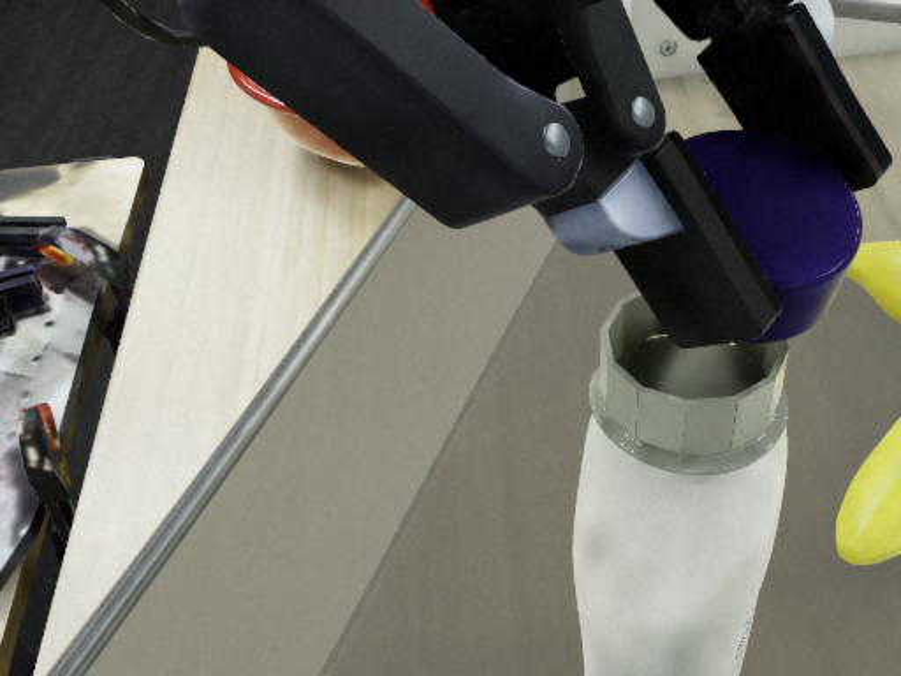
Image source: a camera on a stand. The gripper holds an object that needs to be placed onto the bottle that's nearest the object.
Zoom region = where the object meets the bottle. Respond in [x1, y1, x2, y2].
[470, 80, 880, 490]
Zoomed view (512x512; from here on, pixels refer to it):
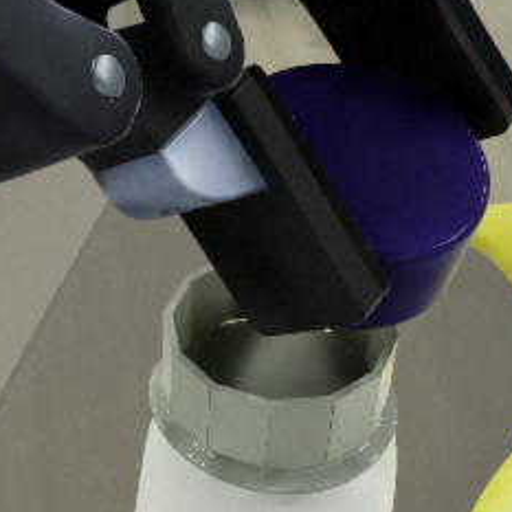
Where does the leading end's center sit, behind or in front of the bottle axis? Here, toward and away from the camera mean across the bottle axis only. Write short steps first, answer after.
Leading end at (324, 227), bottle at (279, 323)
Gap along the axis ≈ 8.7 mm
Pushed straight on, it lands at (320, 268)
Its miss has a component of 58.4 px away from the viewer
Scale that way ≈ 4.14 px/mm
Offset = 58.4 / 4.14 = 14.1 mm
Answer: Behind
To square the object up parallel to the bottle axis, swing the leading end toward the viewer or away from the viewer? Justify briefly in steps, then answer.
Leading end at (324, 227)
10 mm back along its center line: (342, 186)
If it were straight, that would be at (330, 177)
The difference has a component of 6.4 px toward the viewer
At about 3.93 px/mm, that's 6.4 / 3.93 = 1.6 mm
Its top leans asin(1.6 / 10) = 9° that way, so its leading end points away from the viewer
Answer: Toward
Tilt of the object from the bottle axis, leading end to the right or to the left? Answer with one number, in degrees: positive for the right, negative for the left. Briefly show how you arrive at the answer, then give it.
Leading end at (324, 227)
10 mm back along its center line: (342, 186)
If it were straight, that would be at (330, 177)
The difference has a component of 13.2 px to the right
At about 6.66 px/mm, that's 13.2 / 6.66 = 2.0 mm
Its top leans asin(2.0 / 10) = 12° that way, so its leading end points to the left
Answer: -12
